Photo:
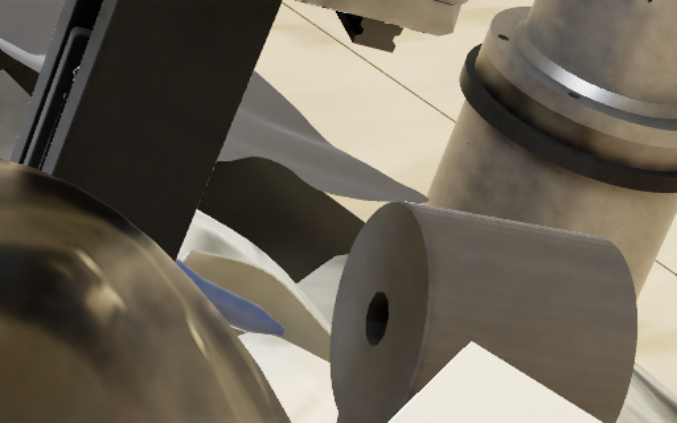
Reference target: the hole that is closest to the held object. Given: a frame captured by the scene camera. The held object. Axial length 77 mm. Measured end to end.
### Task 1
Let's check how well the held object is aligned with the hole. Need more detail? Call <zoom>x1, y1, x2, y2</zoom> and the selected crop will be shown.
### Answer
<zoom>200, 143, 480, 423</zoom>
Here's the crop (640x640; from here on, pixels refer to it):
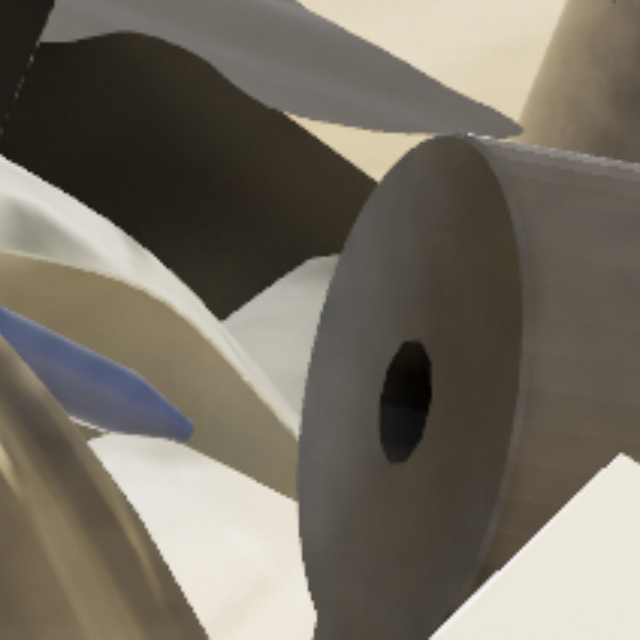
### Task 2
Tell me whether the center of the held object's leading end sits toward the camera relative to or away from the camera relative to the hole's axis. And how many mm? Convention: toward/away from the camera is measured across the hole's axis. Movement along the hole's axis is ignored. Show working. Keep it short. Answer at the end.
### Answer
Leading end at (187, 431), hole at (404, 401)
Gap along the axis ≈ 21.6 mm
Pushed straight in, it lands at (410, 466)
Its miss has a component of 15.4 px toward the camera
Scale that way ≈ 4.37 px/mm
Offset = 15.4 / 4.37 = 3.5 mm
=> toward, 3.5 mm
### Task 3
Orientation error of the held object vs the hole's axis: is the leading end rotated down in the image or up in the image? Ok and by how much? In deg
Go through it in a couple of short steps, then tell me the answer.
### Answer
Leading end at (187, 431)
10 mm back along its center line: (94, 391)
If it were straight, that would be at (82, 415)
The difference has a component of 25.9 px up in the image
At about 11.46 px/mm, that's 25.9 / 11.46 = 2.3 mm
Its tail end leans asin(2.3 / 10) = 13° that way, so its leading end points down in the image
=> down, 13 deg
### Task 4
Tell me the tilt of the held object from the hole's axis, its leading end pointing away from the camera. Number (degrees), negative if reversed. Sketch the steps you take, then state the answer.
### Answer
If it were straight, the held object would be seen about 69° from end-on
It's seen about 63° from end-on
Its tail end leans 69 - 63 = 6° toward the camera, so its leading end points away from the camera
=> 6
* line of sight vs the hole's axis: 67 deg
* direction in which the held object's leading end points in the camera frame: [0.80, 0.38, 0.46]
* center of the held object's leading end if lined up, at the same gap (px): (183, 366)
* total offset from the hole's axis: 6.7 mm
